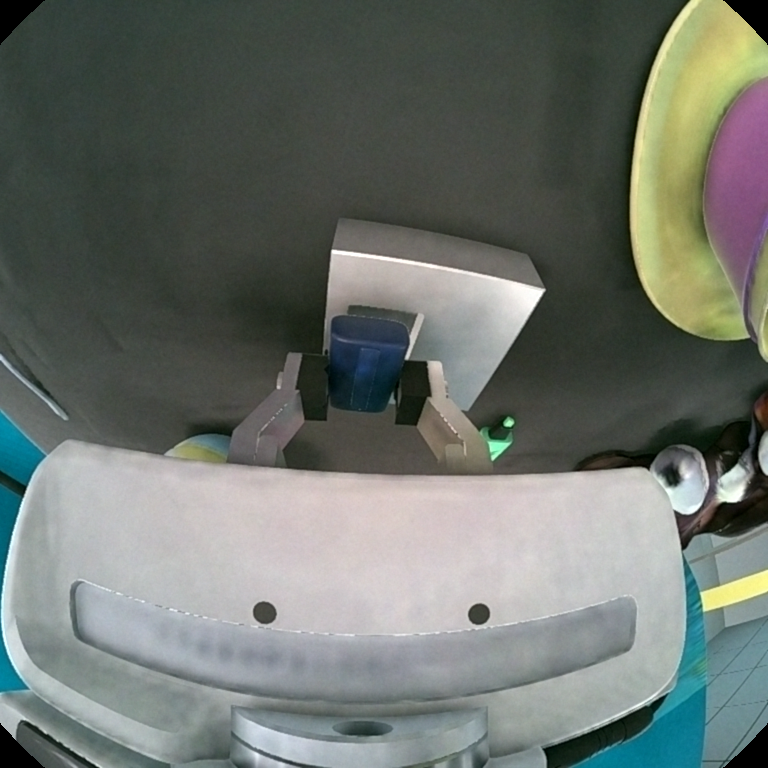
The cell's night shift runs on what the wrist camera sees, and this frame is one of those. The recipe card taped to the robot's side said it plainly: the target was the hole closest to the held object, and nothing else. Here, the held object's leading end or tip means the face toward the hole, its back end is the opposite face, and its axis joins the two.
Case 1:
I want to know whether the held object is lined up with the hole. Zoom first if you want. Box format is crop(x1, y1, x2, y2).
crop(250, 220, 430, 400)
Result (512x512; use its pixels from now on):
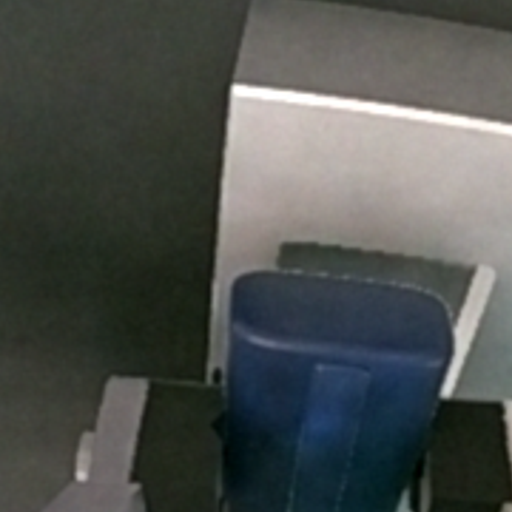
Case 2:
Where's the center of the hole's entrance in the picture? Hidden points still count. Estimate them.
[363, 362]
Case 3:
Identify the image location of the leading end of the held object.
[322, 383]
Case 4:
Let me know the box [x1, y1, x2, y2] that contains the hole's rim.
[252, 238, 498, 460]
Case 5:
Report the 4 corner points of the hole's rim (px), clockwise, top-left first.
[279, 238], [498, 268], [428, 460], [252, 441]
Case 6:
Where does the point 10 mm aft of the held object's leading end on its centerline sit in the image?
[318, 444]
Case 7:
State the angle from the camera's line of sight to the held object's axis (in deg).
47 degrees
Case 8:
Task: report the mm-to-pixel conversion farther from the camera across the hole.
5.1
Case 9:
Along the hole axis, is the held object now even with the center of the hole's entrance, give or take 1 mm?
no
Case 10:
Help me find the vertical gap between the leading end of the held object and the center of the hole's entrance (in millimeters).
6.9 mm
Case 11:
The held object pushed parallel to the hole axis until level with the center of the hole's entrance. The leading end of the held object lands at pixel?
[324, 343]
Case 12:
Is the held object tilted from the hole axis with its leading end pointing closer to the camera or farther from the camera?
farther
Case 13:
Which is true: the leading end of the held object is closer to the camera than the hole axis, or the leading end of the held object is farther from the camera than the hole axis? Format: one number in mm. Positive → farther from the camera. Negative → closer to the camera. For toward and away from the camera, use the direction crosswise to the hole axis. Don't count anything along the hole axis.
-3.4
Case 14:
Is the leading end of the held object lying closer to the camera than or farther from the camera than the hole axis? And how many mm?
closer, 3.4 mm
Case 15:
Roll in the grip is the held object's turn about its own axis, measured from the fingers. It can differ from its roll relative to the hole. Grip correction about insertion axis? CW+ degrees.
-3°
